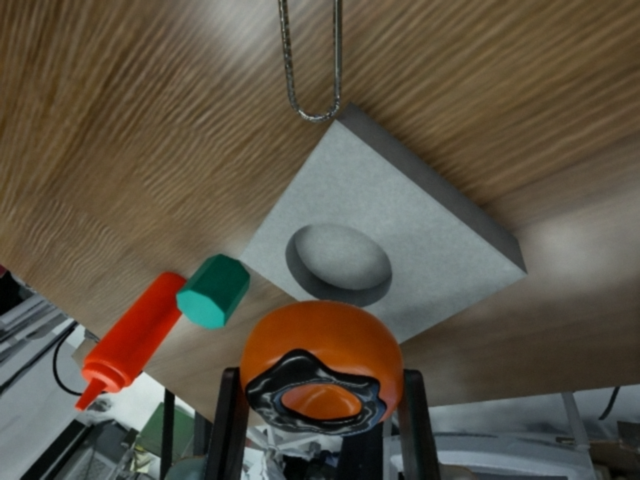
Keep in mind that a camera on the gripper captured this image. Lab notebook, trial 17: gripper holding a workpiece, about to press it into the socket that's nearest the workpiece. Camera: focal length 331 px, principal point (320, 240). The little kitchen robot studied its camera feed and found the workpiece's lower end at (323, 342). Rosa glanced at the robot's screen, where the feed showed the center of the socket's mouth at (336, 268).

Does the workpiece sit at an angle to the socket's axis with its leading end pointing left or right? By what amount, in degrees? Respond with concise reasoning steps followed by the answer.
Leading end at (323, 342)
20 mm back along its center line: (322, 390)
If it were straight, that would be at (307, 388)
The difference has a component of 14.4 px right
At about 2.81 px/mm, that's 14.4 / 2.81 = 5.1 mm
Its tail end leans asin(5.1 / 20) = 15° that way, so its leading end points left
Answer: Left, 15°
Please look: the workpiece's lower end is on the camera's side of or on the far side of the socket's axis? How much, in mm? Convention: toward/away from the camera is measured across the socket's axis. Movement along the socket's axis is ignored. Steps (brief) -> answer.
Leading end at (323, 342), socket at (336, 268)
Gap along the axis ≈ 56.9 mm
Pushed straight in, it lands at (353, 256)
Its miss has a component of 17.4 px towards the camera
Scale that way ≈ 1.34 px/mm
Offset = 17.4 / 1.34 = 13.0 mm
Answer: Camera's side, 13.0 mm
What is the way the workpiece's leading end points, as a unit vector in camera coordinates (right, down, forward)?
[0.03, -0.61, 0.79]
